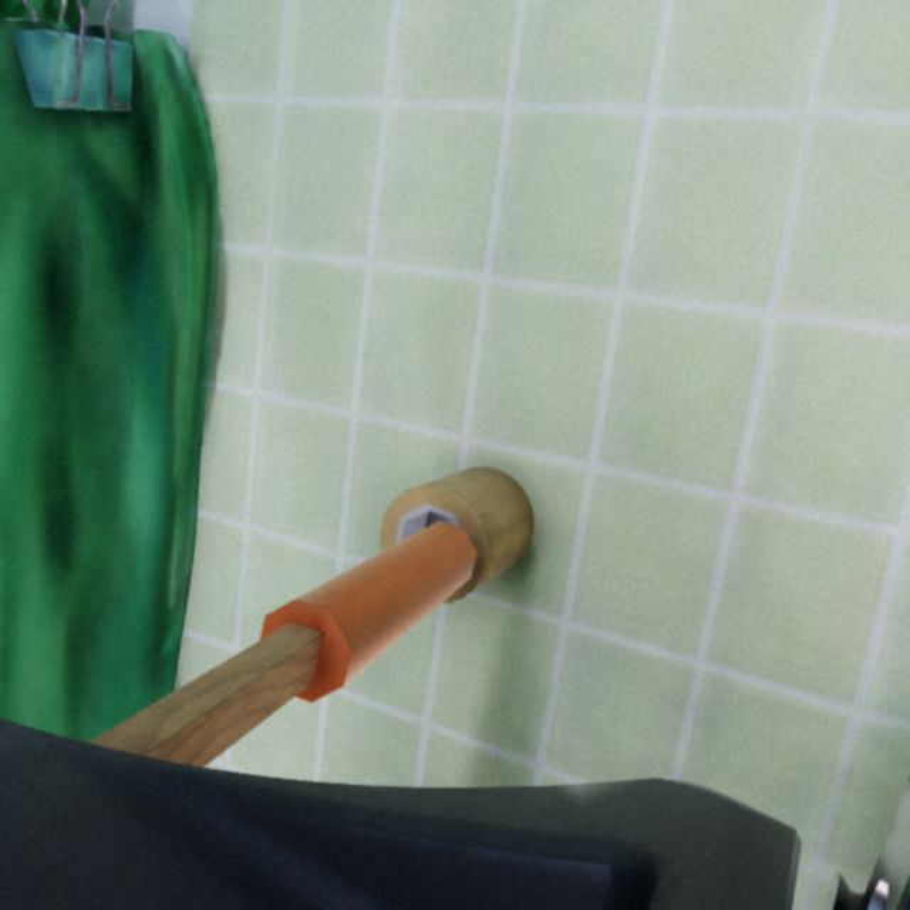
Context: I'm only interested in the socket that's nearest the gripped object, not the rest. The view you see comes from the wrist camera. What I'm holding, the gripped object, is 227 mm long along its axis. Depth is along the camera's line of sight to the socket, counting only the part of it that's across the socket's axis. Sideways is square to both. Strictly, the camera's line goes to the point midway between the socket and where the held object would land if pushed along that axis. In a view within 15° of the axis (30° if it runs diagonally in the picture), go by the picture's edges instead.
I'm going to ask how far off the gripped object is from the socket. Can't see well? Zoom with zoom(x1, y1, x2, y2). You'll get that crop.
zoom(280, 450, 600, 770)
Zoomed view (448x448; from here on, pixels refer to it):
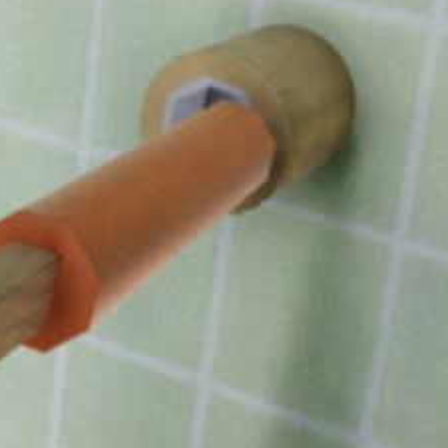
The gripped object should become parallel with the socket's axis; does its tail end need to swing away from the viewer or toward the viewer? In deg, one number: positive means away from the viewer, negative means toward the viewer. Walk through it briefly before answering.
If it were straight, the gripped object would be seen about 31° from end-on
It's seen about 22° from end-on
Its tail end leans 31 - 22 = 9° toward the viewer, so its leading end points away from the viewer
Final answer: 9
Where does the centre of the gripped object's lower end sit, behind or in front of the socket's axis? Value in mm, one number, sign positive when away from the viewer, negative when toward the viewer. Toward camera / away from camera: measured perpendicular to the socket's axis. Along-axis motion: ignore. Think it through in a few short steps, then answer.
Leading end at (229, 147), socket at (211, 134)
Gap along the axis ≈ 9.4 mm
Pushed straight in, it lands at (252, 135)
Its miss has a component of 36.0 px toward the viewer
Scale that way ≈ 4.66 px/mm
Offset = 36.0 / 4.66 = 7.7 mm
Final answer: -7.7
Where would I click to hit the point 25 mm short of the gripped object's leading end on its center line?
(180, 181)
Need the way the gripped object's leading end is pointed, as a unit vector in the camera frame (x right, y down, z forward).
[0.30, -0.09, 0.95]
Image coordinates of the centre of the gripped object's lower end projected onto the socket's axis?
(187, 146)
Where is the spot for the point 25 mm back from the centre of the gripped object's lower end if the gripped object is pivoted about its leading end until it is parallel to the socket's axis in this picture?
(158, 186)
